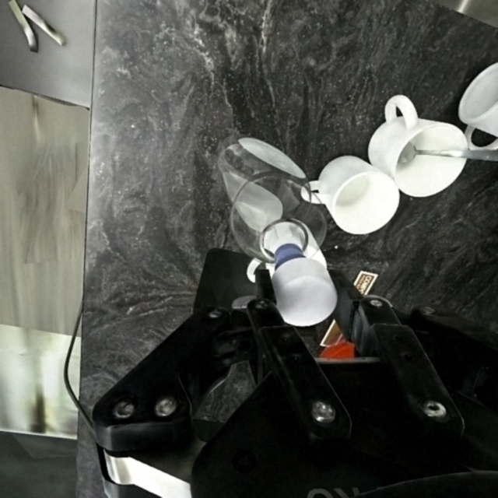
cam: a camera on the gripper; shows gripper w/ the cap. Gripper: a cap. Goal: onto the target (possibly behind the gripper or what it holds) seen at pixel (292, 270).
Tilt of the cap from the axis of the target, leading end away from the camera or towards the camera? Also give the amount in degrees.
0°
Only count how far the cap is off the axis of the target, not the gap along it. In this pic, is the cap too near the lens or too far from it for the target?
Too far
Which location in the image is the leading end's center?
(299, 282)
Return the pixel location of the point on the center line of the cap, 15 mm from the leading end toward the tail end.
(305, 300)
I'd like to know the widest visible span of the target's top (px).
37 px
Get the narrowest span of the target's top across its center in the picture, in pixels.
30 px
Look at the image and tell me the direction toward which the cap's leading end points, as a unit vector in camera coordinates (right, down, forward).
[-0.05, -0.49, 0.87]
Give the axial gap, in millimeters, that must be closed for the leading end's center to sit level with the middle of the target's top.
8.4 mm
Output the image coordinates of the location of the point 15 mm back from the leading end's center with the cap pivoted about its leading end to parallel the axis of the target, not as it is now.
(305, 300)
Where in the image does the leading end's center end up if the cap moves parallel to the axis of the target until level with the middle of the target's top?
(297, 273)
